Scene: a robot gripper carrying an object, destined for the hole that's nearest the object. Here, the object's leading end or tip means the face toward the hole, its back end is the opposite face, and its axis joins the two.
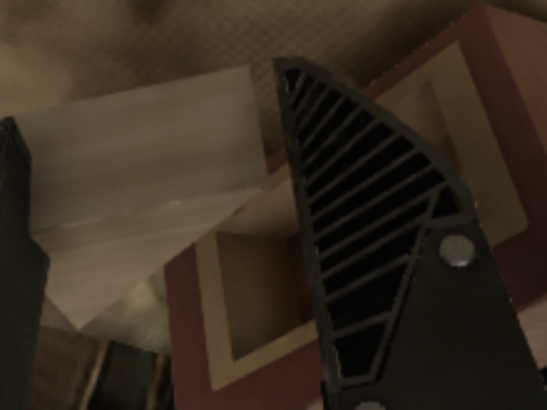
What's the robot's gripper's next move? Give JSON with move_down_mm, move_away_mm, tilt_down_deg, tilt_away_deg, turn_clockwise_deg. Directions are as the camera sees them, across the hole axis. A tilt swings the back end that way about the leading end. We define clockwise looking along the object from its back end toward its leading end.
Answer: {"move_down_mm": 0.4, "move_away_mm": -20.7, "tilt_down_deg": 2, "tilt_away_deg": 0, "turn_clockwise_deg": 2}
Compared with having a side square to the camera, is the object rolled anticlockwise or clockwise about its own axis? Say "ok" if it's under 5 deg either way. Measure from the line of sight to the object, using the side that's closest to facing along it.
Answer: Anticlockwise
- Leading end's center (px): (158, 204)
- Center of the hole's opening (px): (325, 229)
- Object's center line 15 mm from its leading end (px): (94, 193)
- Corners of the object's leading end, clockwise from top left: (77, 219), (248, 64), (269, 185), (77, 331)
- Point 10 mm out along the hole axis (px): (286, 224)
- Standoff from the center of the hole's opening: 27.1 mm
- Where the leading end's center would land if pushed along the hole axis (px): (263, 218)
